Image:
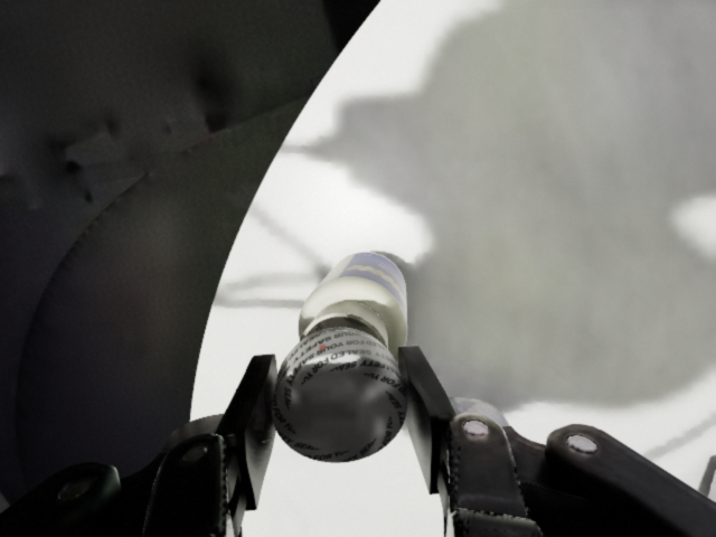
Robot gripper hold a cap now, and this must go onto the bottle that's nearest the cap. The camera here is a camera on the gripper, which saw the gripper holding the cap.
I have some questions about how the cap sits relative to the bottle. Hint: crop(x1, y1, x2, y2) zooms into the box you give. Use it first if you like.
crop(270, 250, 460, 440)
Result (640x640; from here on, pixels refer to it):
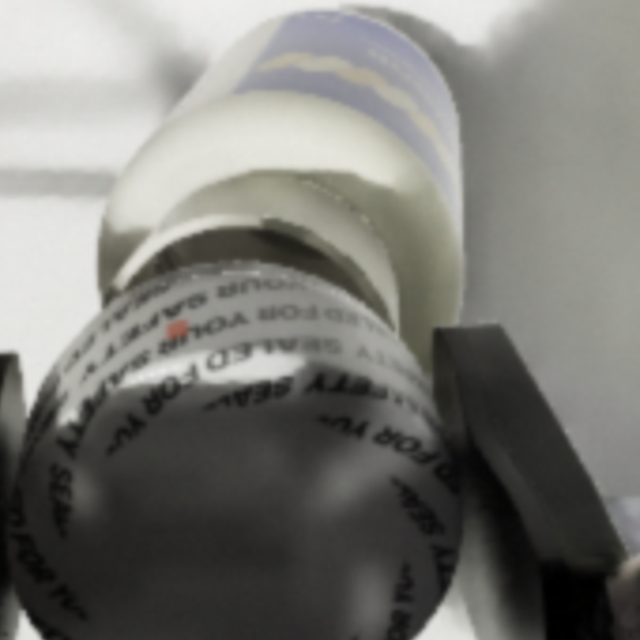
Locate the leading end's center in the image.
x=233, y=422
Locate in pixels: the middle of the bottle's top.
x=245, y=360
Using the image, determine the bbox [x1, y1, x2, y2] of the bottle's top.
[95, 214, 401, 497]
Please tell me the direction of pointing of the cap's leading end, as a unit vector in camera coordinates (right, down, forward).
[-0.07, -0.34, 0.94]
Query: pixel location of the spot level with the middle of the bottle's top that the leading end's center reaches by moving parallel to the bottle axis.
x=246, y=385
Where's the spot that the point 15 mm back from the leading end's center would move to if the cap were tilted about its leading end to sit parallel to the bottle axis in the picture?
x=203, y=514
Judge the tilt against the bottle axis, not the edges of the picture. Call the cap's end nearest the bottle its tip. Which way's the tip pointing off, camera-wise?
Toward the camera.
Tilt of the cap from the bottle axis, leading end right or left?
Left
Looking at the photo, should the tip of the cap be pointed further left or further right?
It should be pointed further right.
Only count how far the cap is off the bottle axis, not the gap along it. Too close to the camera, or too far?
Too far.
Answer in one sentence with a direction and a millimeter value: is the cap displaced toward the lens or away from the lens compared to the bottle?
It is displaced 2.8 mm away from the lens.
